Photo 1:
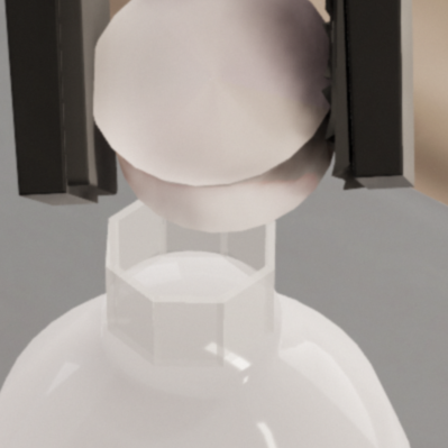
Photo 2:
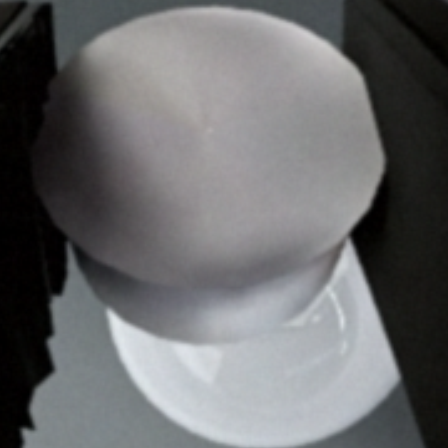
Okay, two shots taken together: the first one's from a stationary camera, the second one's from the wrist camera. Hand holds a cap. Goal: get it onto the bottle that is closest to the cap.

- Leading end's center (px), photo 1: (226, 134)
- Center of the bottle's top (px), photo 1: (190, 243)
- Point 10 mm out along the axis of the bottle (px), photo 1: (190, 193)
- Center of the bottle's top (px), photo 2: (259, 243)
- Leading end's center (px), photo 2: (207, 217)
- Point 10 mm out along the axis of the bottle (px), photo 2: (256, 229)
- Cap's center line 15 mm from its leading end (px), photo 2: (206, 135)
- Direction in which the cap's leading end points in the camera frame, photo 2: [0.06, 0.68, 0.73]
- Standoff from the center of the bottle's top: 21.2 mm
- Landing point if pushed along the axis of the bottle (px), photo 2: (223, 249)
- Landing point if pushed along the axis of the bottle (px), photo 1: (226, 242)
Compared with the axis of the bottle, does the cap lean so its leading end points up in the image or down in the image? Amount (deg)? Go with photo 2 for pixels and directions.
Down, 19 degrees
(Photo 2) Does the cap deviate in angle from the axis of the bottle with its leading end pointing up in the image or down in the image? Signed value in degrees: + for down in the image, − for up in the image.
19
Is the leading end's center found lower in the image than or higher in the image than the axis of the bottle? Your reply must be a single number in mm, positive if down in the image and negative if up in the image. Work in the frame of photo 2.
0.6
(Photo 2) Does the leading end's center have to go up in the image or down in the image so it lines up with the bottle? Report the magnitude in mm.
Up, 0.6 mm
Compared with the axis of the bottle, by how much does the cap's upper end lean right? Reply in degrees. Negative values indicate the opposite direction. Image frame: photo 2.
6
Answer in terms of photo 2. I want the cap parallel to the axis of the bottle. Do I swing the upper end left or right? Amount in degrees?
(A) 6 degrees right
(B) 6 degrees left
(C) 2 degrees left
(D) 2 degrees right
B
